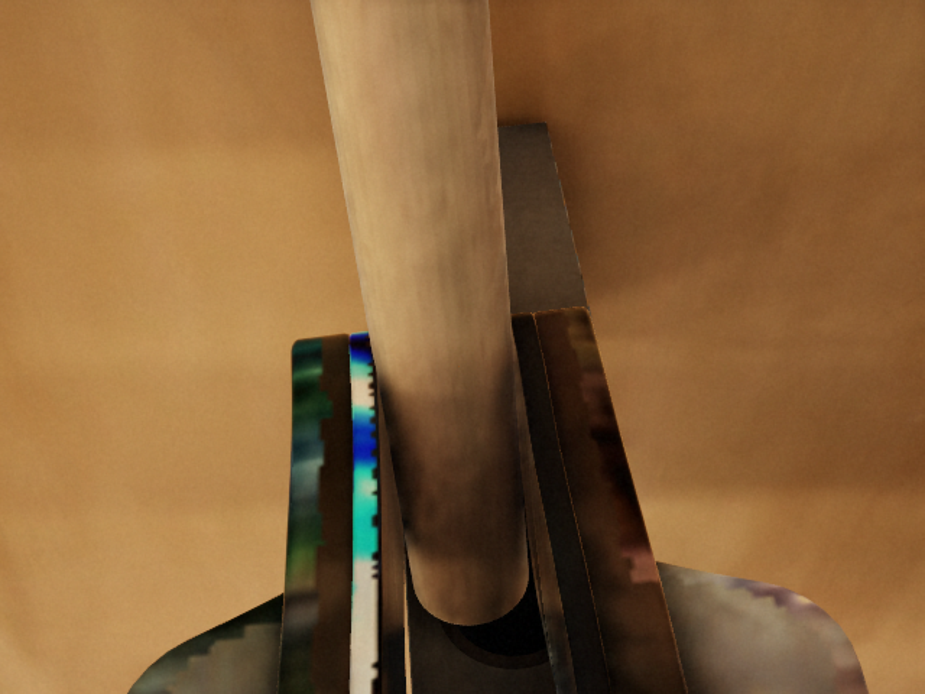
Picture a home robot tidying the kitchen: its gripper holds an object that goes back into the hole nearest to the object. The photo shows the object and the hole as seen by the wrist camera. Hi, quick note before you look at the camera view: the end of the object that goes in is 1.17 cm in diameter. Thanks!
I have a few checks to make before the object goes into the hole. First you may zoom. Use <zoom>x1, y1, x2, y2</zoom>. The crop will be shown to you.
<zoom>200, 204, 690, 694</zoom>
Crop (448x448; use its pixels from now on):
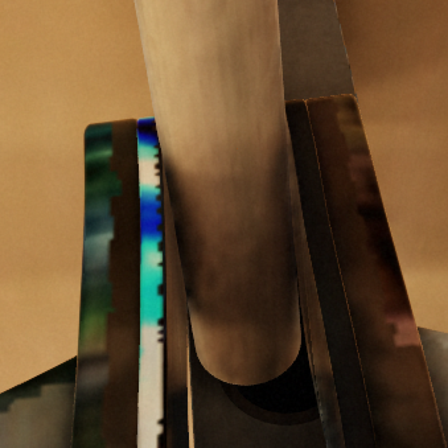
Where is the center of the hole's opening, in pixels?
(286, 357)
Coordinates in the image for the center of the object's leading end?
(248, 345)
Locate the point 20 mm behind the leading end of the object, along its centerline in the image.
(232, 212)
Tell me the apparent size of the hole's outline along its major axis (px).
118
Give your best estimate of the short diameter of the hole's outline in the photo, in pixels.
106
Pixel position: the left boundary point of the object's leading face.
(196, 350)
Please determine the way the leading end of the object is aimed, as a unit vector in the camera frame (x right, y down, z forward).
[0.08, 0.78, 0.62]
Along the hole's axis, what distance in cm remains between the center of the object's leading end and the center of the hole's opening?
0.1 cm
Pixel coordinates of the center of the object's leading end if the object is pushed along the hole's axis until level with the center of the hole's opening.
(249, 349)
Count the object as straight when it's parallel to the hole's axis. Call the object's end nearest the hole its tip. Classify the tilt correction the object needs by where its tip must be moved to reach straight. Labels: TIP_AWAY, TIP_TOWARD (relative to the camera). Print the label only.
TIP_AWAY
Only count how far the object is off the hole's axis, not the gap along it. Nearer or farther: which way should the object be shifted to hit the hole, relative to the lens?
Nearer
